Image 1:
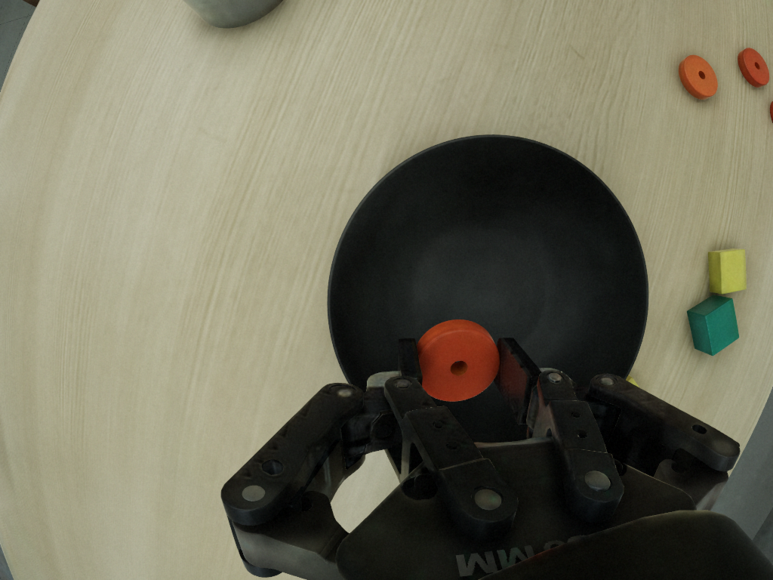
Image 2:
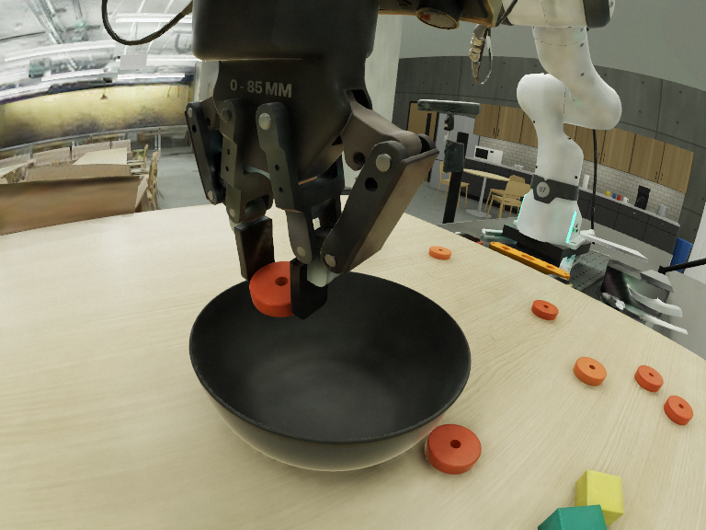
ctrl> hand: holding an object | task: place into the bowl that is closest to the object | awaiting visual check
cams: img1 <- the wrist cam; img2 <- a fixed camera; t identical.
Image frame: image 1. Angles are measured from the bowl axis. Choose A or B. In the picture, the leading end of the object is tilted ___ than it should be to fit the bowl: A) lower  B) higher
B
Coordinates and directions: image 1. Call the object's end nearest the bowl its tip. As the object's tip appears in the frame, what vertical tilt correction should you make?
Tip tilted down
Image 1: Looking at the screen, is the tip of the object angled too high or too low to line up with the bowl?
Too high
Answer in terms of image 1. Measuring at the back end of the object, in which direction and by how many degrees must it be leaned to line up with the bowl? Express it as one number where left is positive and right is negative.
+6.4°
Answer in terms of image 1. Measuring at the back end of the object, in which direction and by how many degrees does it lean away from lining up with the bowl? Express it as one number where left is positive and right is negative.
-6.4°
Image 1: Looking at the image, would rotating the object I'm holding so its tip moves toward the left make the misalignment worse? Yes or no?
Yes
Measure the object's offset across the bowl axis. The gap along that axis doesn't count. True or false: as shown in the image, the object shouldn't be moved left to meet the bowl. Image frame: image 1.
True
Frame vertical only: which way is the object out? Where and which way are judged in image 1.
Toward the bottom
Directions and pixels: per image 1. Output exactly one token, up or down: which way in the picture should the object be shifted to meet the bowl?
up
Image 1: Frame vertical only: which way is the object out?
Toward the bottom
